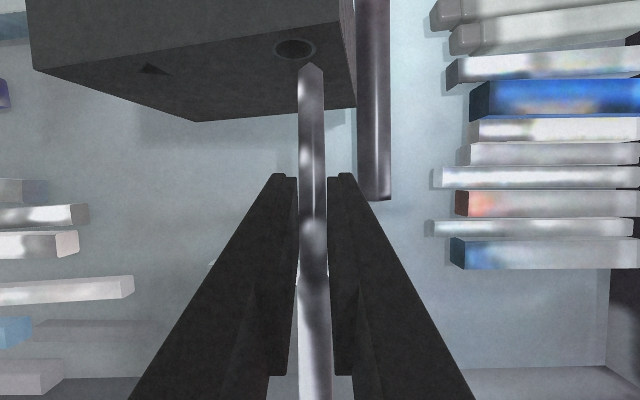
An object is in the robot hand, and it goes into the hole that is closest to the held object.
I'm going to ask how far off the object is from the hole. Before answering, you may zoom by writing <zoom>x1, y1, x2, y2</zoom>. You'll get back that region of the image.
<zoom>230, 0, 400, 170</zoom>
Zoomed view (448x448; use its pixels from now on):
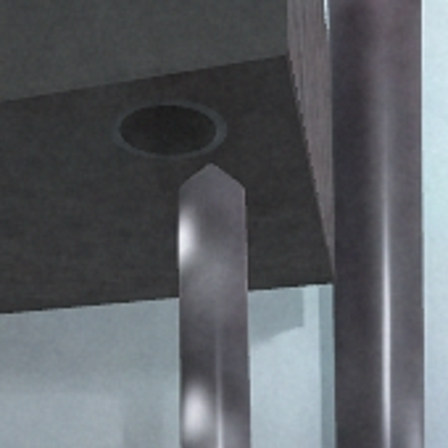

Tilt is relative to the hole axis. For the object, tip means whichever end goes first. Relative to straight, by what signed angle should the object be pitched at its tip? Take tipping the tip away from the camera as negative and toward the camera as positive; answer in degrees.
+7°

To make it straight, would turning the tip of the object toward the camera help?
Yes

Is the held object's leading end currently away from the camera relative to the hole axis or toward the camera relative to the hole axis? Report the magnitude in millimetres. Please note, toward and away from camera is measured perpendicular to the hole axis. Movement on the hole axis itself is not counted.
away, 1 mm

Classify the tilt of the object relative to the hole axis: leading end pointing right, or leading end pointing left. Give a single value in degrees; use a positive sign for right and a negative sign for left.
1

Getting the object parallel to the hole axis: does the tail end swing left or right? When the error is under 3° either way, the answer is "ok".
ok
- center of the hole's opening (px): (168, 131)
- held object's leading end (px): (211, 166)
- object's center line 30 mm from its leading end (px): (215, 415)
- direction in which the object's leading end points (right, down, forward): [-0.02, -1.00, 0.05]
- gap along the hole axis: 4 mm
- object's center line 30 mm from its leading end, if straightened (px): (220, 419)
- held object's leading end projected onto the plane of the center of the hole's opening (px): (210, 133)
